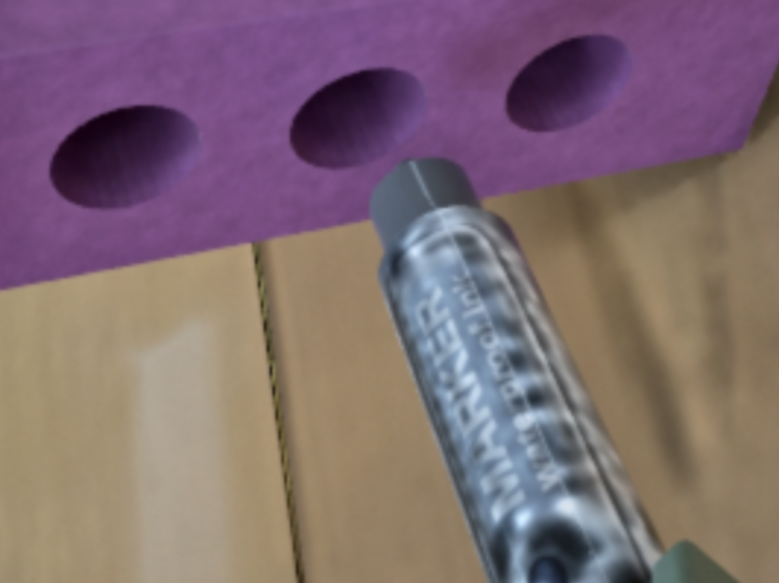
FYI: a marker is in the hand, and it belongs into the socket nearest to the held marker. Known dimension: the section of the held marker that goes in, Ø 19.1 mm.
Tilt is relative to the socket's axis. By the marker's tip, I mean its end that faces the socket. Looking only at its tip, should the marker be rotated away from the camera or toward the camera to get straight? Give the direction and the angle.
Toward the camera, 9°

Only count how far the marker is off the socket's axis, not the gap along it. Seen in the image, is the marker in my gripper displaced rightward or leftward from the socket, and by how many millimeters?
Rightward, 4 mm
